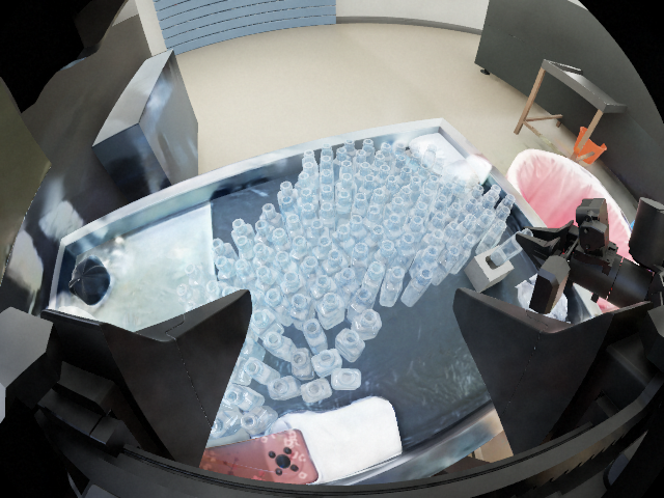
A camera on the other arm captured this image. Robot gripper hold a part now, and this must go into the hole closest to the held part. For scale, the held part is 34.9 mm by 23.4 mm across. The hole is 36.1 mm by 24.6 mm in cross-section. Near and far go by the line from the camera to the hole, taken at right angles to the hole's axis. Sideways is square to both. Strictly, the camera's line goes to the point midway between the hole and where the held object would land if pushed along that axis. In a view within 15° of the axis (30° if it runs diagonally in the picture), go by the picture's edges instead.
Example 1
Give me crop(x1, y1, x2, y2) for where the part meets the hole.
crop(450, 200, 560, 310)
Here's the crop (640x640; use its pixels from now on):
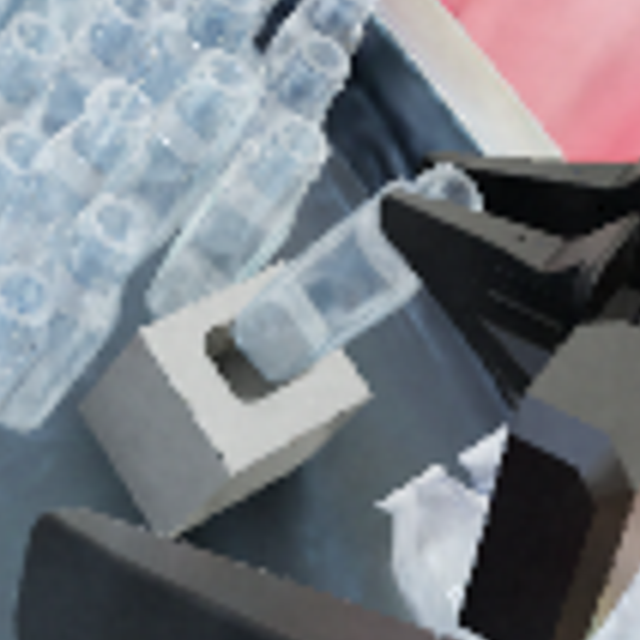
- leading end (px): (277, 328)
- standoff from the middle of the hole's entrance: 5.2 mm
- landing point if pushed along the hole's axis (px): (269, 338)
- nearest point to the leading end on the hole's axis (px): (269, 341)
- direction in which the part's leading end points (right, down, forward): [-0.07, 0.41, 0.91]
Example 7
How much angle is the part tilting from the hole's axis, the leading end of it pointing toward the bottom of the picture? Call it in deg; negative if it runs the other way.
-9
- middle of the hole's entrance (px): (260, 351)
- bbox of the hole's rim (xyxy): [204, 302, 315, 402]
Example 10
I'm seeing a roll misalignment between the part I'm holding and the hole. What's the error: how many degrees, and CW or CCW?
15° CCW
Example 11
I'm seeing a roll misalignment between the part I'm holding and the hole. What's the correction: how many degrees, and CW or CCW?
15° CW
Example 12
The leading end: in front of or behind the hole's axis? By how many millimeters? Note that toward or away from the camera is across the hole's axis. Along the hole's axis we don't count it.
Hard to tell from this view: somewhere between 1.0 mm in front and 9.0 mm behind. I'd look again from closer, or from another side.
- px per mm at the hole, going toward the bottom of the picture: 3.5
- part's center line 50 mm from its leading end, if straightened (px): (364, 227)
